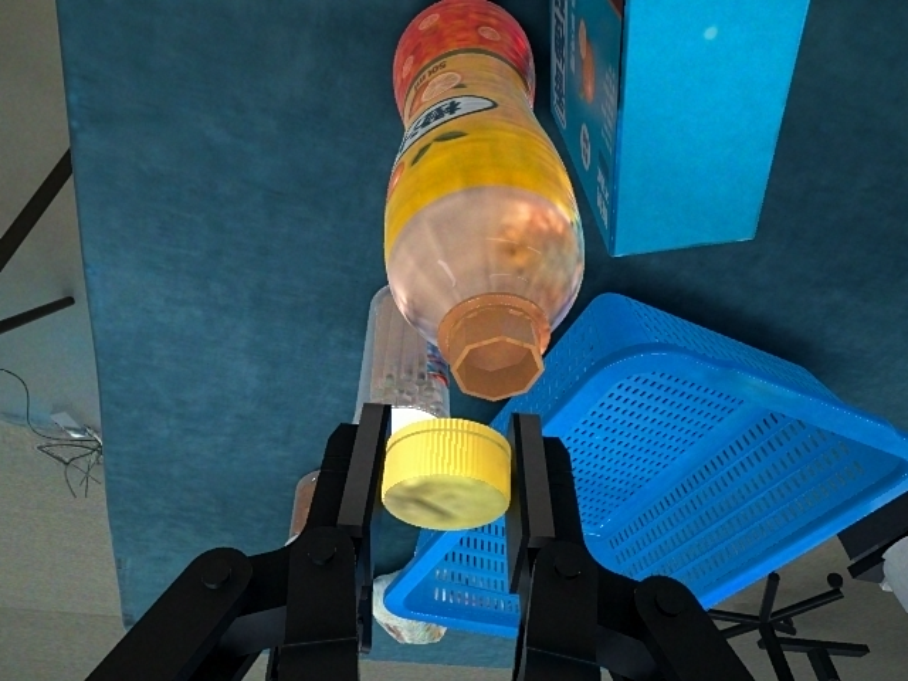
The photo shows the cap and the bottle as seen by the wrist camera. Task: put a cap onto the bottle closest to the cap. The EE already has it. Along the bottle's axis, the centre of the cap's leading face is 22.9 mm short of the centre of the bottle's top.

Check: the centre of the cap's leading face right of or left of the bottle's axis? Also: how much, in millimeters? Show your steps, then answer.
Leading end at (448,451), bottle at (497,370)
Gap along the axis ≈ 22.9 mm
Pushed straight on, it lands at (444,382)
Its miss has a component of 54.2 px left
Scale that way ≈ 3.74 px/mm
Offset = 54.2 / 3.74 = 14.5 mm
Final answer: Left, 14.5 mm

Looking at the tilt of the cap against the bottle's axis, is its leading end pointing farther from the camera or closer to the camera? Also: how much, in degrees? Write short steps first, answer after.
Leading end at (448,451)
10 mm back along its center line: (446,489)
If it were straight, that would be at (450,487)
The difference has a component of 2.4 px farther from the camera
At about 2.42 px/mm, that's 2.4 / 2.42 = 1.0 mm
Its tail end leans asin(1.0 / 10) = 6° that way, so its leading end points closer to the camera
Final answer: Closer, 6°

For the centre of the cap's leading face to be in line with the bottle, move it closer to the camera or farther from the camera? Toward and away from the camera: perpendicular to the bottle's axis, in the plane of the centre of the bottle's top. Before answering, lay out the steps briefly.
Leading end at (448,451), bottle at (497,370)
Gap along the axis ≈ 22.9 mm
Pushed straight on, it lands at (444,382)
Its miss has a component of 6.8 px farther from the camera
Scale that way ≈ 2.54 px/mm
Offset = 6.8 / 2.54 = 2.7 mm
Final answer: Closer

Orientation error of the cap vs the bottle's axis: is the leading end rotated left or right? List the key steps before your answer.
Leading end at (448,451)
10 mm back along its center line: (446,489)
If it were straight, that would be at (450,487)
The difference has a component of 4.0 px left
At about 4.29 px/mm, that's 4.0 / 4.29 = 0.9 mm
Its tail end leans asin(0.9 / 10) = 5° that way, so its leading end points right
Final answer: Right
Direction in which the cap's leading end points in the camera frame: [0.03, -0.76, 0.64]
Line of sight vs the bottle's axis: 47°
